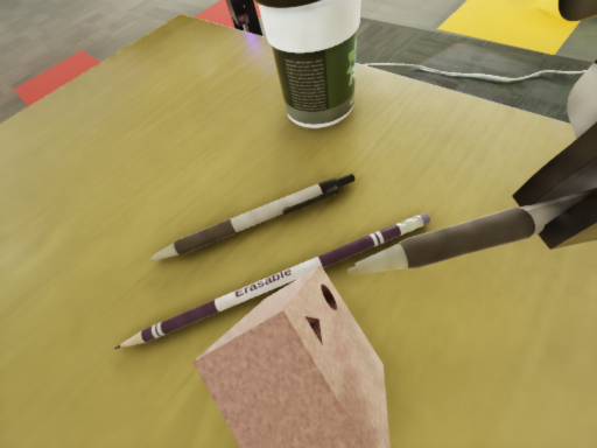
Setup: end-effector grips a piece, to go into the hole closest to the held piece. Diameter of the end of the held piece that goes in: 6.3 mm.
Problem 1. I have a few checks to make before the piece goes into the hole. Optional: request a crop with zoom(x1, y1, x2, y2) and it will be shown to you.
zoom(300, 170, 470, 340)
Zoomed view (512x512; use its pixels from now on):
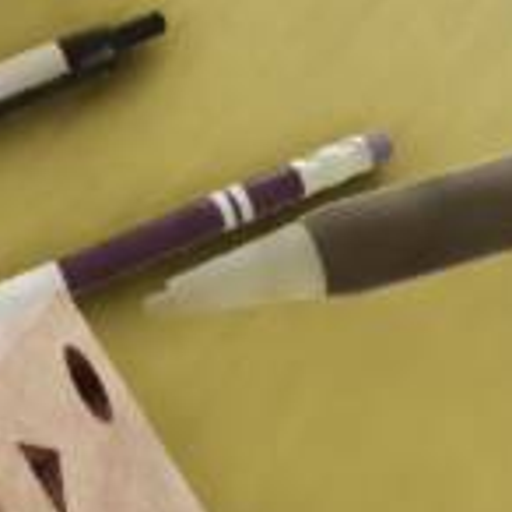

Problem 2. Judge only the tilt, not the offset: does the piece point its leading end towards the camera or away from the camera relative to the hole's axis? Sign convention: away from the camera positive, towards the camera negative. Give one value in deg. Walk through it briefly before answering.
If it were straight, the piece would be seen about 79° from end-on
It's seen about 92° from end-on
Its rear end leans 92 - 79 = 13° away from the camera, so its leading end points towards the camera
Answer: -13

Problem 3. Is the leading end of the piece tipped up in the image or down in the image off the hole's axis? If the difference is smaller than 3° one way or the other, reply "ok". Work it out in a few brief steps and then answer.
Leading end at (144, 305)
30 mm back along its center line: (412, 227)
If it were straight, that would be at (394, 160)
The difference has a component of 68.5 px down in the image
At about 9.98 px/mm, that's 68.5 / 9.98 = 6.9 mm
Its rear end leans asin(6.9 / 30) = 13° that way, so its leading end points up in the image
Answer: up

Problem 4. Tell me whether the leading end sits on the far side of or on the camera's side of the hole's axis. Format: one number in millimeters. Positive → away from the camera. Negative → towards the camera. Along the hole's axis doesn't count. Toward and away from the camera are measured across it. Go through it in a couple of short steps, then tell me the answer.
Leading end at (144, 305), hole at (88, 383)
Gap along the axis ≈ 8.8 mm
Pushed straight in, it lands at (78, 343)
Its miss has a component of 11.1 px away from the camera
Scale that way ≈ 2.59 px/mm
Offset = 11.1 / 2.59 = 4.3 mm
Answer: 4.3

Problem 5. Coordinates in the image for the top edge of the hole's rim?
(66, 343)

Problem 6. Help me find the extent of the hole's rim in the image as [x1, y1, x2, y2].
[64, 344, 112, 424]

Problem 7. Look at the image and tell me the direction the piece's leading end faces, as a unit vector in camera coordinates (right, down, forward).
[-0.95, 0.29, 0.10]

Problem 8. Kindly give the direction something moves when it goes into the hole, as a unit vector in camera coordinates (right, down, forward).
[-0.81, 0.53, 0.25]
